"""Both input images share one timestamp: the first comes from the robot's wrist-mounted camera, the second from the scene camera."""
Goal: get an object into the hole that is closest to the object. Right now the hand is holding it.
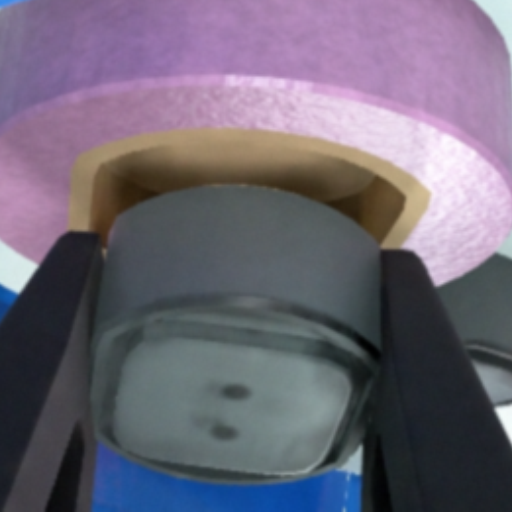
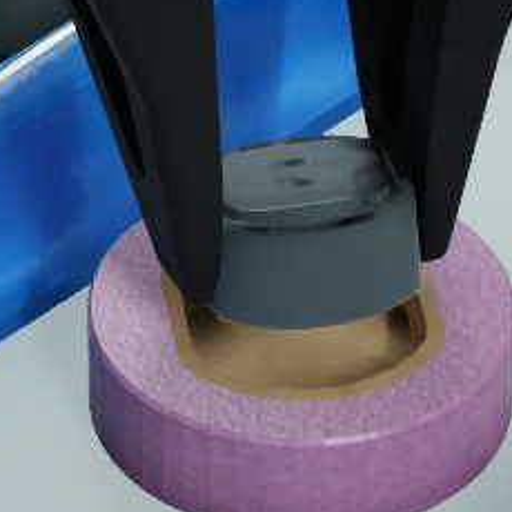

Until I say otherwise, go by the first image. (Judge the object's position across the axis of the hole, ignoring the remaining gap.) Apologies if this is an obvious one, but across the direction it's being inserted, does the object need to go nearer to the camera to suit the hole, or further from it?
nearer

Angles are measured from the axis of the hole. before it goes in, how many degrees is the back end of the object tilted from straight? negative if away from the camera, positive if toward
+17°
